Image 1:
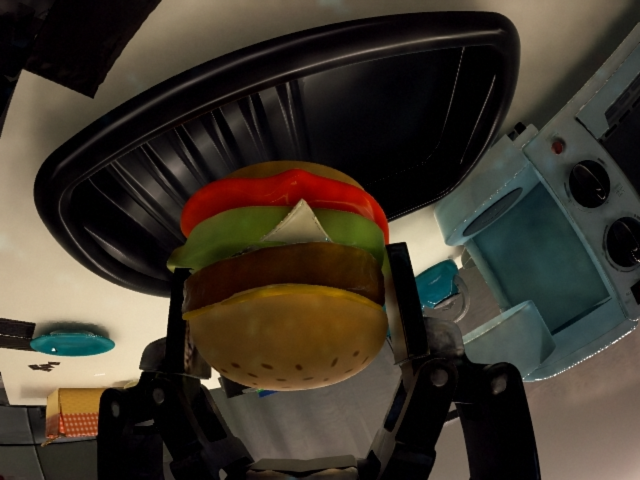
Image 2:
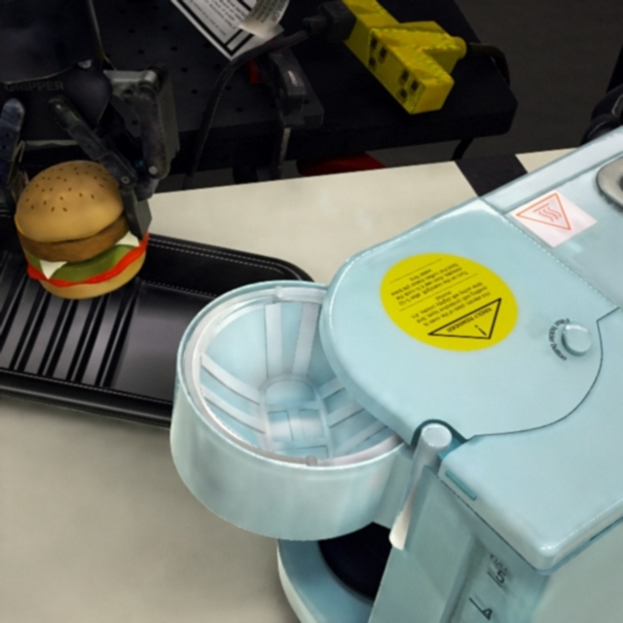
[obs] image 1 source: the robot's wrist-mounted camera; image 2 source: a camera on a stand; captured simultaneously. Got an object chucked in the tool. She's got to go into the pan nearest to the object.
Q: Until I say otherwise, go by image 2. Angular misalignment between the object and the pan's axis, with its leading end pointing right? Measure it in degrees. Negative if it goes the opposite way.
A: 17
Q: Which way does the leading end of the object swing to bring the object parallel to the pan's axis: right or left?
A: left
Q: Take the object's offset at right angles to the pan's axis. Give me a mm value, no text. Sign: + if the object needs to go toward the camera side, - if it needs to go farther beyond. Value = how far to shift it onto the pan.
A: 18.8
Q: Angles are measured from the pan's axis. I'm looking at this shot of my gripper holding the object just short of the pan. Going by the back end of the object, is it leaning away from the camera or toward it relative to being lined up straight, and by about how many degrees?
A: Away from the camera, 6°
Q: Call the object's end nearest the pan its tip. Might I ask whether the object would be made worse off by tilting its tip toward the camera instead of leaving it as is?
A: Yes
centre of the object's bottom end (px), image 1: (287, 219)
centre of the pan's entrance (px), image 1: (321, 188)
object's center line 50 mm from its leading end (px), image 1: (291, 346)
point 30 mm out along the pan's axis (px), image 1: (347, 238)
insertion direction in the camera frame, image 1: [-0.38, -0.82, 0.43]
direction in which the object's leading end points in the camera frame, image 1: [-0.08, -0.88, 0.47]
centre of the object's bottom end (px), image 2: (91, 264)
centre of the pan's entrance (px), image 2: (118, 310)
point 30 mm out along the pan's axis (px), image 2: (120, 274)
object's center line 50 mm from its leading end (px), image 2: (69, 198)
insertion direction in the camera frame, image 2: [-0.14, 0.70, 0.70]
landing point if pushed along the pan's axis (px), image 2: (89, 286)
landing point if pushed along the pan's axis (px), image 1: (273, 186)
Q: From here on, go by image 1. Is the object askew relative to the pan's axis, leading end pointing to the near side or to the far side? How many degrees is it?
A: far side, 5°
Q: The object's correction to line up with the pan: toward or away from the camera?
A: Away
